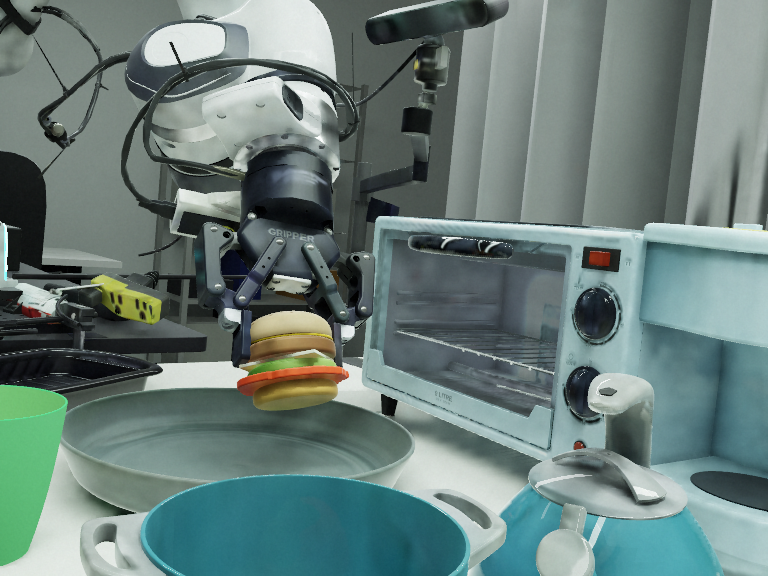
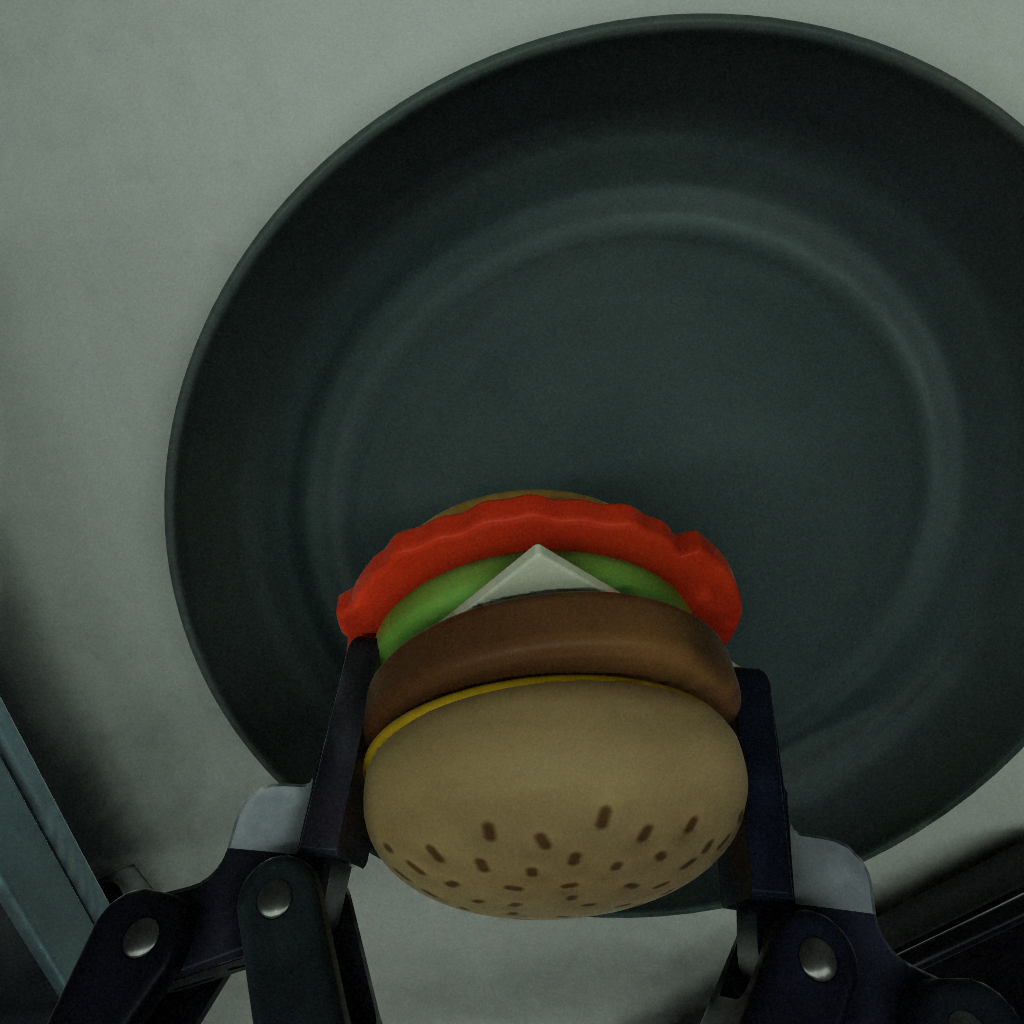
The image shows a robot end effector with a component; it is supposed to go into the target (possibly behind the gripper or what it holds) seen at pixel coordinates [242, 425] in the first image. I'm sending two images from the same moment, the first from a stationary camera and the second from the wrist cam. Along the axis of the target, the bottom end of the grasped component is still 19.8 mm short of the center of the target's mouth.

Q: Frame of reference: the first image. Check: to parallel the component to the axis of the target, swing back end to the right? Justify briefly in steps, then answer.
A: Leading end at [296, 403]
50 mm back along its center line: [288, 336]
If it were straight, that would be at [302, 334]
The difference has a component of 12.4 px to the left
At about 1.38 px/mm, that's 12.4 / 1.38 = 9.0 mm
Its back end leans asin(9.0 / 50) = 10° that way, so its leading end points to the right
=> yes
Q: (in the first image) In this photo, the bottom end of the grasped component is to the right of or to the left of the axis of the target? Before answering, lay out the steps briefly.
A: Leading end at [296, 403], target at [242, 425]
Gap along the axis ≈ 19.8 mm
Pushed straight in, it lands at [293, 430]
Its miss has a component of 51.3 px to the right
Scale that way ≈ 1.4 px/mm
Offset = 51.3 / 1.4 = 36.6 mm
=> right
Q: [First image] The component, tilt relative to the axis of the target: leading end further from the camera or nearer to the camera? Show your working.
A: If it were straight, the component would be seen about 77° from end-on
It's seen about 99° from end-on
Its back end leans 99 - 77 = 22° further from the camera, so its leading end points nearer to the camera
=> nearer
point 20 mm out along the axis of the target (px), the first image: [244, 398]
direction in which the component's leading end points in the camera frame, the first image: [0.14, 0.95, -0.29]
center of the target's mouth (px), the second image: [651, 593]
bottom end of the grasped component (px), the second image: [525, 577]
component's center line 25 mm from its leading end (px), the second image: [533, 677]
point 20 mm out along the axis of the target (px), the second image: [667, 636]
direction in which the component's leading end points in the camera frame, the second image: [-0.05, -0.74, 0.67]
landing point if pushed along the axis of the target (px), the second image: [524, 539]
